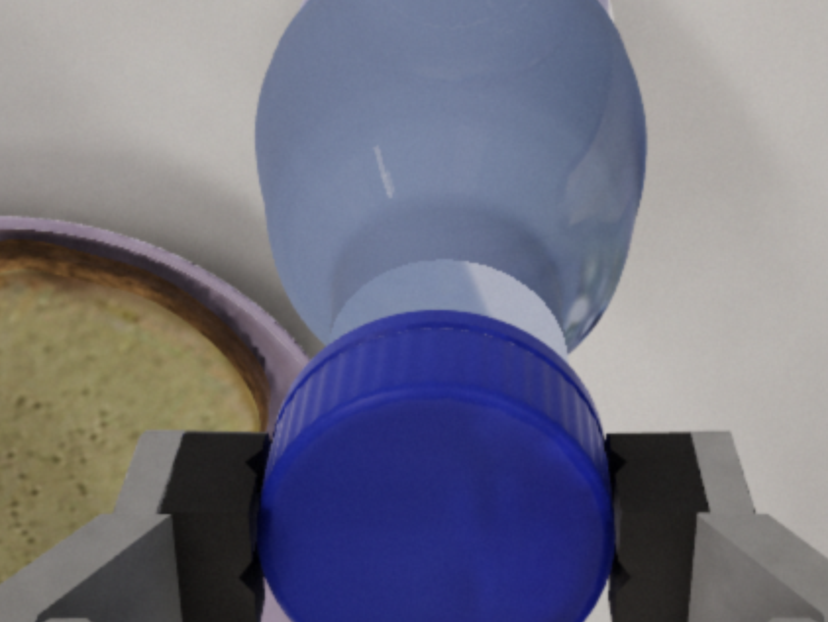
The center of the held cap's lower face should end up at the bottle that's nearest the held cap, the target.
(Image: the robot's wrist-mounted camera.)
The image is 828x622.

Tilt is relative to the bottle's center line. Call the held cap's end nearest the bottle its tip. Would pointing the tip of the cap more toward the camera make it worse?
No
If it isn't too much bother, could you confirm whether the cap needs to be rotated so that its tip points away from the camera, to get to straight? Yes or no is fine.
No
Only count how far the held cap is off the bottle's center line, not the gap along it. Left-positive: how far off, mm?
1.2 mm
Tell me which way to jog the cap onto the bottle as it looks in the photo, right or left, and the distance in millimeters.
Right, 1.2 millimeters
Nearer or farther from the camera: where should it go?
farther
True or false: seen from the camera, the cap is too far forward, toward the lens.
True
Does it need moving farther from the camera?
Yes.
